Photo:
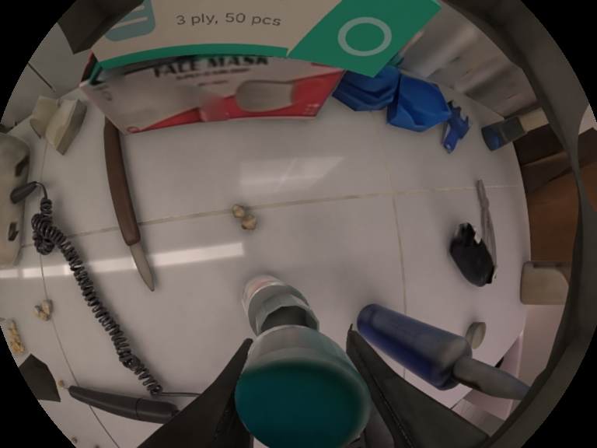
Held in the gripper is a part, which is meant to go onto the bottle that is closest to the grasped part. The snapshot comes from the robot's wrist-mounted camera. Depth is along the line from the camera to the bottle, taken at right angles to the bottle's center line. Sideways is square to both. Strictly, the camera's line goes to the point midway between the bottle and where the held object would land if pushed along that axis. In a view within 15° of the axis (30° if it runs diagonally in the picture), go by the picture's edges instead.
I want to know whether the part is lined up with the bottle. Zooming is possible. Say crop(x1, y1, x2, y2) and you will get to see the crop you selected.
crop(210, 258, 400, 448)
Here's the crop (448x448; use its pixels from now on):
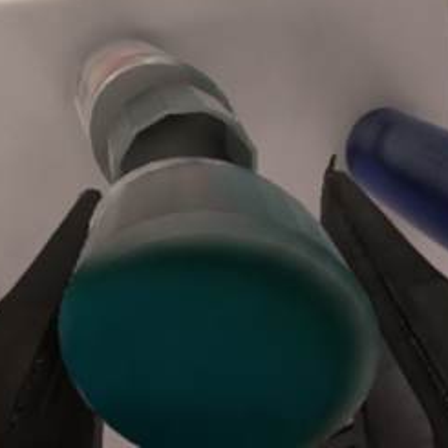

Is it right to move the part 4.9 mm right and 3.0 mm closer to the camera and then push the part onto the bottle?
Not yet. Swing the part's tail end 11.9° right and 11.4° farther from the camera, pivoting on its leading end. Then make that move, and slide it straight on.

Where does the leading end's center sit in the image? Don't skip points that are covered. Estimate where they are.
(210, 283)

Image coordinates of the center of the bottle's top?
(187, 175)

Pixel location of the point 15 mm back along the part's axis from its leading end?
(207, 338)

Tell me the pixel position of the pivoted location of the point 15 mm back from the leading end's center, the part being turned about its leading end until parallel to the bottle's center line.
(239, 344)

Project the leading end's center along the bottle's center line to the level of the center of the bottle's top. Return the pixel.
(171, 195)
